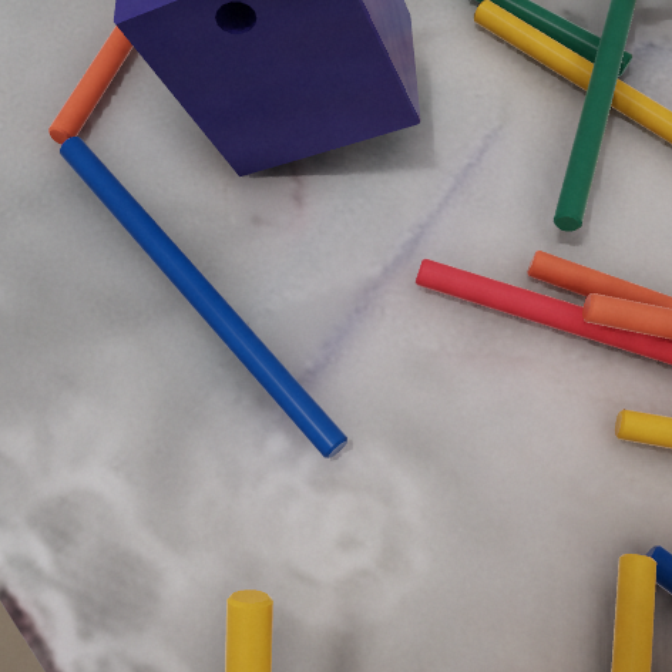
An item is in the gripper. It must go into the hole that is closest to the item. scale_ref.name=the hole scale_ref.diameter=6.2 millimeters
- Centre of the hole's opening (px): (236, 18)
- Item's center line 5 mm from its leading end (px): (248, 642)
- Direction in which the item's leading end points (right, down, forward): [0.02, -1.00, -0.07]
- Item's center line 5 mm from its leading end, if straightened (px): (249, 646)
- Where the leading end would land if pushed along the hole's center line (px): (256, 17)
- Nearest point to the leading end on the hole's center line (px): (221, 596)

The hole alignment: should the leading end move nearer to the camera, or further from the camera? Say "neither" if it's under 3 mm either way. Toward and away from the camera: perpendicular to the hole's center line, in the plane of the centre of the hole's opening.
neither

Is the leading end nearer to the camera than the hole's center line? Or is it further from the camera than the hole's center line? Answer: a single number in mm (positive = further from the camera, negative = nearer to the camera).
0

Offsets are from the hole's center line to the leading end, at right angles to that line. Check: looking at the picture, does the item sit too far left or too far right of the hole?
Too far right

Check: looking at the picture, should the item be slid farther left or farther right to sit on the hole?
Farther left

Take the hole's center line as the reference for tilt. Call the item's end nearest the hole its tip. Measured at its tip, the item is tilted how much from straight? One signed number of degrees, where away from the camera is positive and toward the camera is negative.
-31°

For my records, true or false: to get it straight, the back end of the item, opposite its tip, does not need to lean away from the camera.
True
